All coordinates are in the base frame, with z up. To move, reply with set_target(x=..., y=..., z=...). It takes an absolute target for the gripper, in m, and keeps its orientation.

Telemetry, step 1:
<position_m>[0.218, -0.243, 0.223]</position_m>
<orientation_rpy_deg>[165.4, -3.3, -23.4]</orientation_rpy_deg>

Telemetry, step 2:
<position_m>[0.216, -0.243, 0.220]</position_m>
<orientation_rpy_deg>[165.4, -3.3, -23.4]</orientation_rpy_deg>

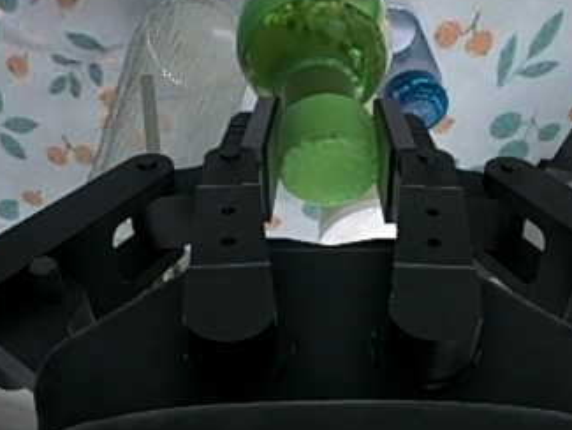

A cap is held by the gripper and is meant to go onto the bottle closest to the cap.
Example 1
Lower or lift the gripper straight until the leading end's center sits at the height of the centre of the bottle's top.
set_target(x=0.216, y=-0.243, z=0.212)
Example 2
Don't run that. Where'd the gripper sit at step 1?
[0.218, -0.243, 0.223]
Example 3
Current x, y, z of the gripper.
[0.216, -0.243, 0.220]
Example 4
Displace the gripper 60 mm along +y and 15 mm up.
set_target(x=0.216, y=-0.183, z=0.235)
